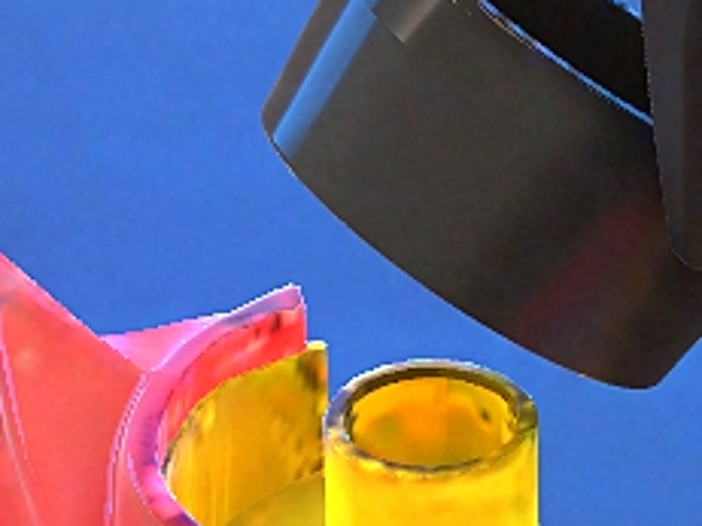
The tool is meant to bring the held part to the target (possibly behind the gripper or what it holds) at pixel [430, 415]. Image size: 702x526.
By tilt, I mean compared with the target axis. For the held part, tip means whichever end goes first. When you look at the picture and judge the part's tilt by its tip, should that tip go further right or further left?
The tip should go further right.
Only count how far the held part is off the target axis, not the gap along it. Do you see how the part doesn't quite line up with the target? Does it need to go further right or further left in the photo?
It needs to go further left.
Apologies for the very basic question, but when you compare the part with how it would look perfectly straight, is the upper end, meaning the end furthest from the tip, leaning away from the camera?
Yes
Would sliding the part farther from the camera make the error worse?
Yes
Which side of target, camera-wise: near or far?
Far.
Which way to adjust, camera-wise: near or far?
Near.
